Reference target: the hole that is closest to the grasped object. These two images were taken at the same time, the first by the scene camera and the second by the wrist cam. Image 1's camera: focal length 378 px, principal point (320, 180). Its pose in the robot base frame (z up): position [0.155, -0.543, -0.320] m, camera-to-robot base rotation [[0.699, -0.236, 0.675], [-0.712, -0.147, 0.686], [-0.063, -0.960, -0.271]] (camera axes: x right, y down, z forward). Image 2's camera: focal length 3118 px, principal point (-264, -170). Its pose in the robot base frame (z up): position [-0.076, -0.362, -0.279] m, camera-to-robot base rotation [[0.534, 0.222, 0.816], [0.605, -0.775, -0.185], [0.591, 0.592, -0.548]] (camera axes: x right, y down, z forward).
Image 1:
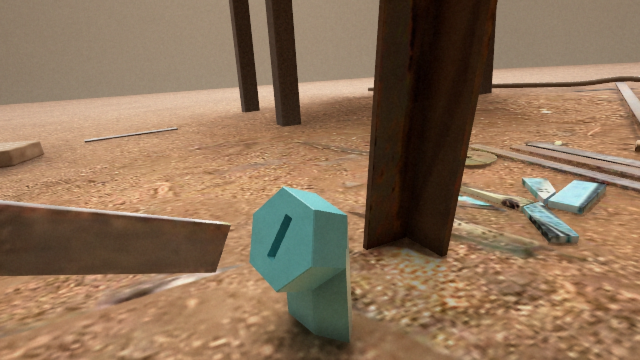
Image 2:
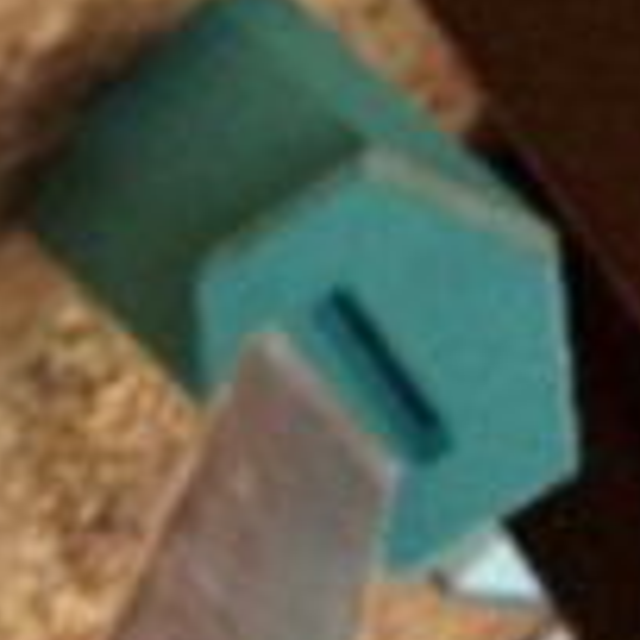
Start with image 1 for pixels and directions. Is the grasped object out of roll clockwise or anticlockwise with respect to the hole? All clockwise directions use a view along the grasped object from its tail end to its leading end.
anticlockwise

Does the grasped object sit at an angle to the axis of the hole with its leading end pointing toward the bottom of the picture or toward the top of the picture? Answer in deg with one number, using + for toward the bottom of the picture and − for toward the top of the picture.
-1

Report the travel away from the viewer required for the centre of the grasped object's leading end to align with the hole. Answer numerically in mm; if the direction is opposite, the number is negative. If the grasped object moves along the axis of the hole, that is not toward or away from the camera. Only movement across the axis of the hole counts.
-0.7
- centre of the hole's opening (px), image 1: (279, 237)
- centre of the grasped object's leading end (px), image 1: (221, 247)
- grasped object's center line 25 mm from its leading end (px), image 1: (153, 244)
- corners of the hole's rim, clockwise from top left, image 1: (285, 213), (292, 218), (272, 262), (266, 256)
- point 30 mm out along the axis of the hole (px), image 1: (217, 232)
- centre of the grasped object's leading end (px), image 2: (324, 401)
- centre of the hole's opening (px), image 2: (381, 376)
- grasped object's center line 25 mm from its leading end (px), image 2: (304, 457)
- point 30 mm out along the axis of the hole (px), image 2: (368, 441)
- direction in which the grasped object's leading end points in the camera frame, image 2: [0.25, -0.03, 0.97]
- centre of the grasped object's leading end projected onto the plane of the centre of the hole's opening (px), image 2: (339, 346)
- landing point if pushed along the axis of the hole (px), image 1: (277, 250)
